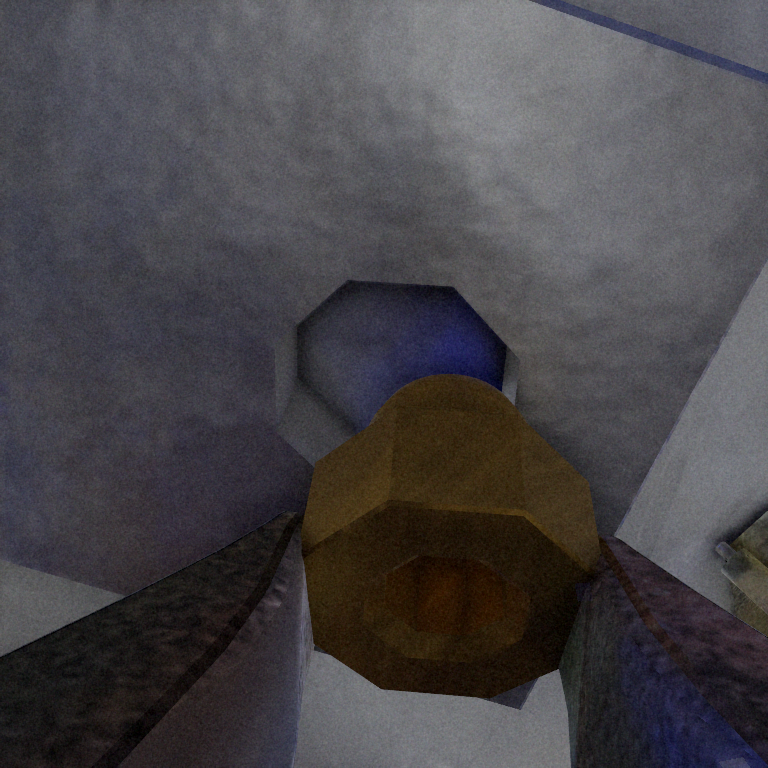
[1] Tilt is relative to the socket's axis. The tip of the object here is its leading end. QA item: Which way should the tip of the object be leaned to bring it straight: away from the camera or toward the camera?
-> The tip should be leaned 11.3° away from the camera.
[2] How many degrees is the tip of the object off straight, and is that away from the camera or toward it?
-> 11.3°, toward the camera
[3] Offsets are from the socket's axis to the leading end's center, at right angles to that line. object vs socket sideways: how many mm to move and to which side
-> 5.6 mm, left
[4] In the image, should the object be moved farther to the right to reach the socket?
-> No
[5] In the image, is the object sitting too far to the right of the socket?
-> Yes
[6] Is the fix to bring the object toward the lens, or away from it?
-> Toward the lens, 1.8 mm.
